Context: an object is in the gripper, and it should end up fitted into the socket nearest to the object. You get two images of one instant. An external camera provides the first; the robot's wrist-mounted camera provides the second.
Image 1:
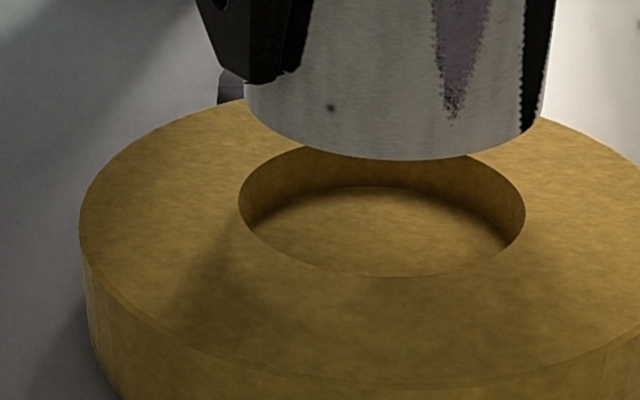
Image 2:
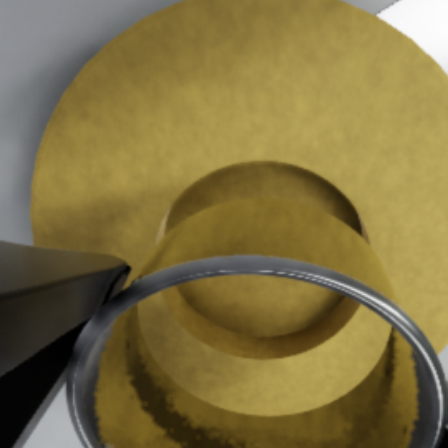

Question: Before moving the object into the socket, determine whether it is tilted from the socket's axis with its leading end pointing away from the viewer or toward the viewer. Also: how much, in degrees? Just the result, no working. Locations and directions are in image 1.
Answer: Away, 2°
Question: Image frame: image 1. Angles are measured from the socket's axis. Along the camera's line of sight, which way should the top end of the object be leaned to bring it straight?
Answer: Away from the camera
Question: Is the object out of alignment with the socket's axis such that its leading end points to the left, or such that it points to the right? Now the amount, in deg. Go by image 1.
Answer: 0°
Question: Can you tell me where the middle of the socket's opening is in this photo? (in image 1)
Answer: (381, 199)
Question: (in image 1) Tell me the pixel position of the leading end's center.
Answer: (392, 89)
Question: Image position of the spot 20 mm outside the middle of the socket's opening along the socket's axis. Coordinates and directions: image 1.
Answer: (385, 120)
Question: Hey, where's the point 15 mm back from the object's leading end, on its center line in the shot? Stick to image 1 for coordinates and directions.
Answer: (395, 25)
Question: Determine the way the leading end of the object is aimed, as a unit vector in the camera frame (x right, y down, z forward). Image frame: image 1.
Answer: [-0.01, 0.86, 0.51]
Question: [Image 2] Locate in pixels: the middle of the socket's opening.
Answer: (262, 274)
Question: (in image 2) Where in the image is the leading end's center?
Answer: (263, 326)
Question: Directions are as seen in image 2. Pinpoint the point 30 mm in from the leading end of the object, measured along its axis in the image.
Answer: (256, 410)
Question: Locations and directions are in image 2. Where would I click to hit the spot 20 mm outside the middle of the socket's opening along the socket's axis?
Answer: (261, 307)
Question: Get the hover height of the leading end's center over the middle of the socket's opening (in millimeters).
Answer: 27.6 mm
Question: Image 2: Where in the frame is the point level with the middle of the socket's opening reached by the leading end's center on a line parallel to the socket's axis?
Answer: (264, 277)
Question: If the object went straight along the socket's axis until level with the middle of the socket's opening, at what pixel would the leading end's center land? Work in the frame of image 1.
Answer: (386, 199)
